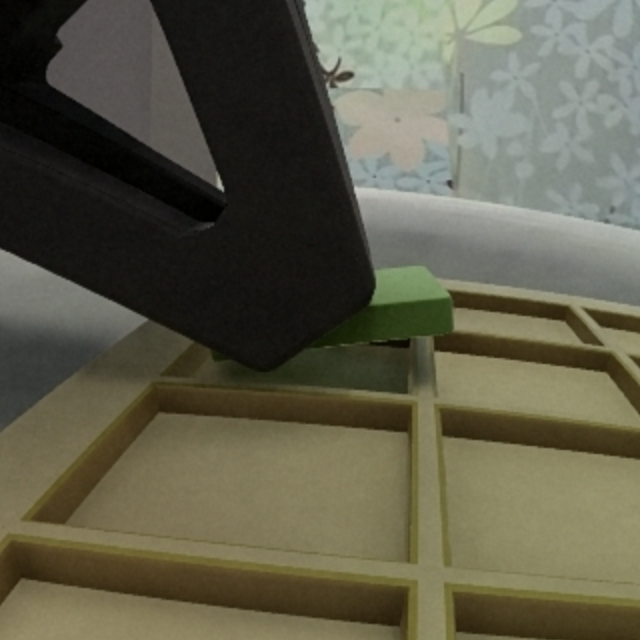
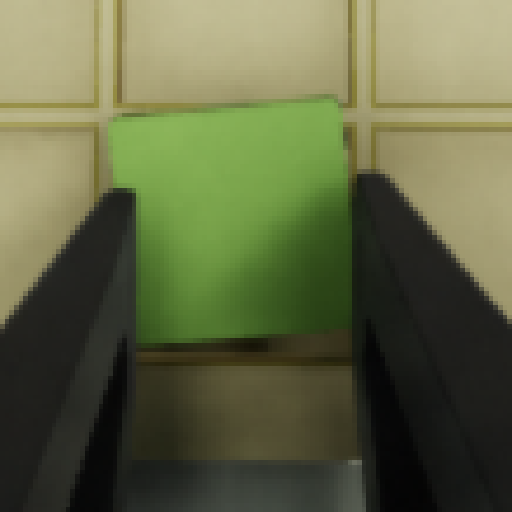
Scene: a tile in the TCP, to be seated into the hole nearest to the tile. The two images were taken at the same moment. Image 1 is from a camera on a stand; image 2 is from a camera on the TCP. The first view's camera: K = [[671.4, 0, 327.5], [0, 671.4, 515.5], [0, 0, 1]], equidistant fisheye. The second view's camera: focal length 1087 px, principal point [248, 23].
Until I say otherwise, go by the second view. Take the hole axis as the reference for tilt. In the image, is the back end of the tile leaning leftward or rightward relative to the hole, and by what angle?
Leftward, 2°

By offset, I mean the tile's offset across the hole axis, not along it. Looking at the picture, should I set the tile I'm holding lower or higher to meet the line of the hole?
lower

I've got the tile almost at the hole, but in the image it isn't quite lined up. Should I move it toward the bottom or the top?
bottom

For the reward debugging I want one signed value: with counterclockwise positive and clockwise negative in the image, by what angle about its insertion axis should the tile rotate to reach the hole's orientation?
-5°

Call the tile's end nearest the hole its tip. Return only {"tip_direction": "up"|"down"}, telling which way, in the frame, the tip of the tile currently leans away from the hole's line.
{"tip_direction": "up"}

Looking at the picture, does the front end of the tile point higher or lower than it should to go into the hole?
higher
